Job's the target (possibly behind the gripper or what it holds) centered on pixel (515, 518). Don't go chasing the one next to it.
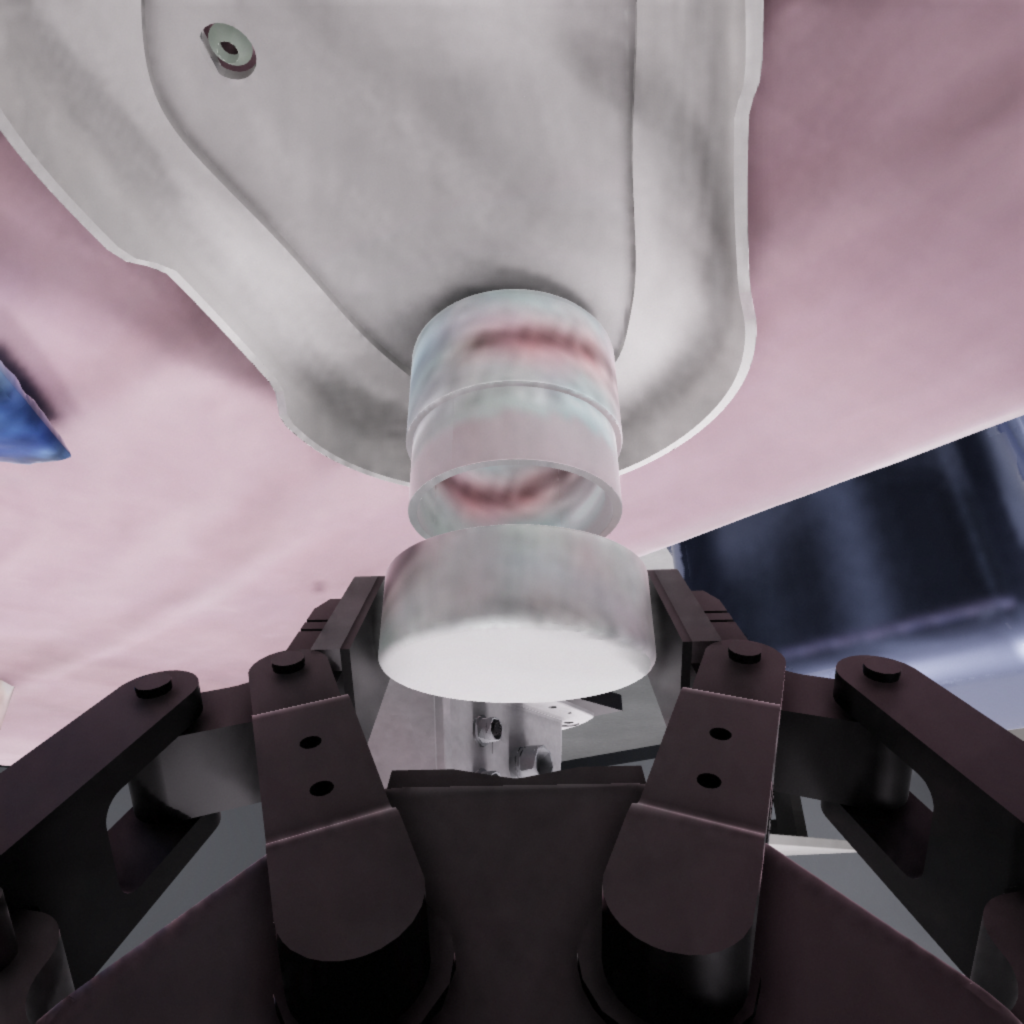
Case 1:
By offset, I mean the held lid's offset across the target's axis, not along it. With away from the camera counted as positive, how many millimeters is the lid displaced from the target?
7 mm

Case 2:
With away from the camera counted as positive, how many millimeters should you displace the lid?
-7 mm
